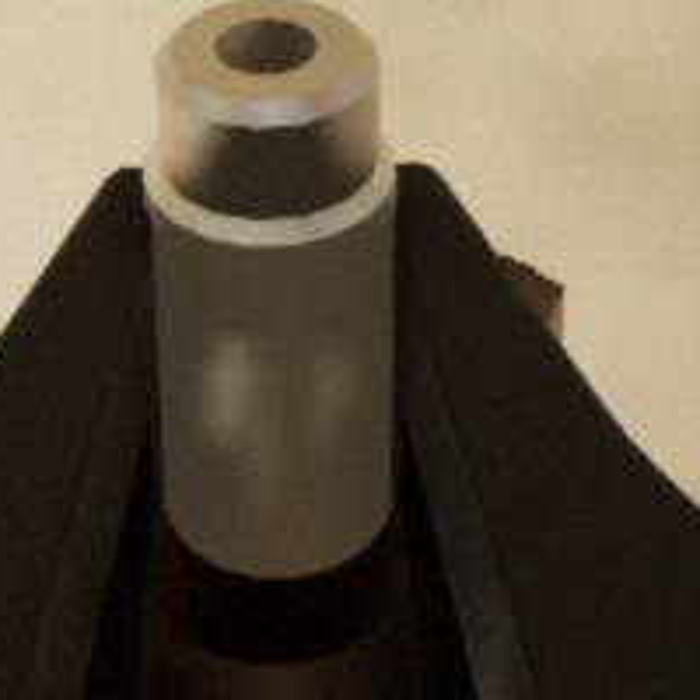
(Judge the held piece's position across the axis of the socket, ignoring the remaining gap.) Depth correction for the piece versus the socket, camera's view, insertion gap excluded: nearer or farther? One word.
nearer

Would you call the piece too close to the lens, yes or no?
No

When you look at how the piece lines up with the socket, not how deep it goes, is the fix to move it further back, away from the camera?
No
